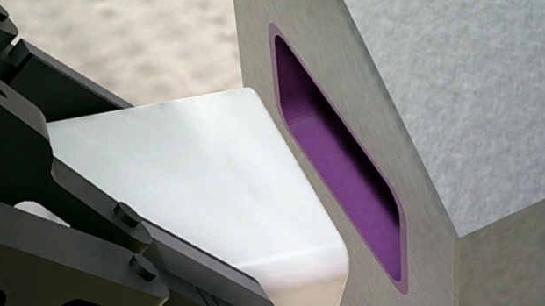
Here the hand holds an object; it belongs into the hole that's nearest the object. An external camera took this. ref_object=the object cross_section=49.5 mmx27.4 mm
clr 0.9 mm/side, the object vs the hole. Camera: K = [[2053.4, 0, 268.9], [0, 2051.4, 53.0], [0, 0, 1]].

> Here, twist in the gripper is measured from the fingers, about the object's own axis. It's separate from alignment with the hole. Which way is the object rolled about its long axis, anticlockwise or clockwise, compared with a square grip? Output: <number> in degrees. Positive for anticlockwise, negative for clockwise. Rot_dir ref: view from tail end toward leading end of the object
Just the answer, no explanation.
-10
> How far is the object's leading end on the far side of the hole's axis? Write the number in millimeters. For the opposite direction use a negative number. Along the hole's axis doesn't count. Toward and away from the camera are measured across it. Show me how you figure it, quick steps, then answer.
Leading end at (286, 212), hole at (336, 156)
Gap along the axis ≈ 14.3 mm
Pushed straight in, it lands at (351, 183)
Its miss has a component of 2.7 px nearer to the camera
Scale that way ≈ 1.38 px/mm
Offset = 2.7 / 1.38 = 2.0 mm
Answer: -2.0
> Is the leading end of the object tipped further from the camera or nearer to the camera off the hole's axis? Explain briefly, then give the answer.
If it were straight, the object would be seen about 76° from end-on
It's seen about 66° from end-on
Its tail end leans 76 - 66 = 10° nearer to the camera, so its leading end points further from the camera
Answer: further
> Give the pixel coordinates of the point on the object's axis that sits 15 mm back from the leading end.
(216, 226)
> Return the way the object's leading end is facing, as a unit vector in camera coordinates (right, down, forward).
[0.90, -0.16, 0.41]
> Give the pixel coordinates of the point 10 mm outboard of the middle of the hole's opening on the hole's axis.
(291, 176)
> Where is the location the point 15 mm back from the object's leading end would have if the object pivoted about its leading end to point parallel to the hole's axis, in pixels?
(217, 242)
